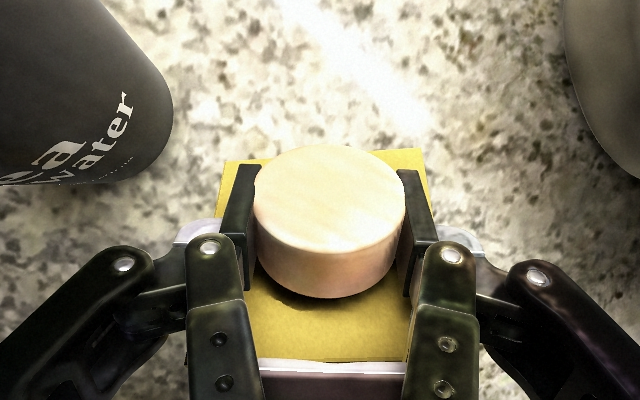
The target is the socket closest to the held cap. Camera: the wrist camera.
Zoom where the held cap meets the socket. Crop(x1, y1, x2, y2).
crop(200, 140, 460, 400)
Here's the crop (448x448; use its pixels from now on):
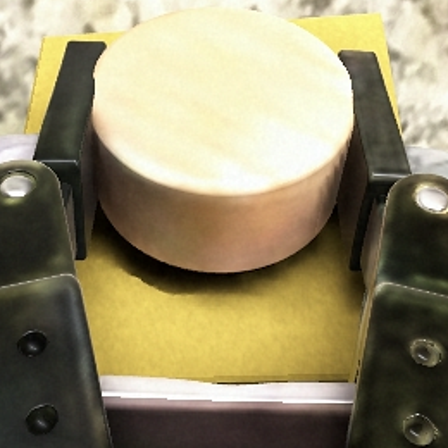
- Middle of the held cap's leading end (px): (216, 171)
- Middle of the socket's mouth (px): (223, 165)
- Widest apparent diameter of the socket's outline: 238 px
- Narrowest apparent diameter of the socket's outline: 199 px
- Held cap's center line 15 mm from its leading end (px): (219, 117)
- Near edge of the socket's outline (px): (245, 272)
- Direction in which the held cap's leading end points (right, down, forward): [-0.03, 0.72, 0.69]
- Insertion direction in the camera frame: [0.12, 0.61, 0.78]
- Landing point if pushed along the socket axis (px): (220, 189)
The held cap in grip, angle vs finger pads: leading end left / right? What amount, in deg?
0 degrees
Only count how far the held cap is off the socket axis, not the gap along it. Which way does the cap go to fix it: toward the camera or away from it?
Away from the camera, 6 mm.
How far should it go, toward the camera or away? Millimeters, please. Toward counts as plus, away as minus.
-6 mm
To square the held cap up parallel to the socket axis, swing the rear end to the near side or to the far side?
Near side
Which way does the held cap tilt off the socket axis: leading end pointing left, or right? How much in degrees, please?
Left, 10 degrees
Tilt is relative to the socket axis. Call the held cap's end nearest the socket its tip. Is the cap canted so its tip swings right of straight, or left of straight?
Left
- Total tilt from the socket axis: 12 degrees
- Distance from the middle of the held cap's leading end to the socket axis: 6 mm
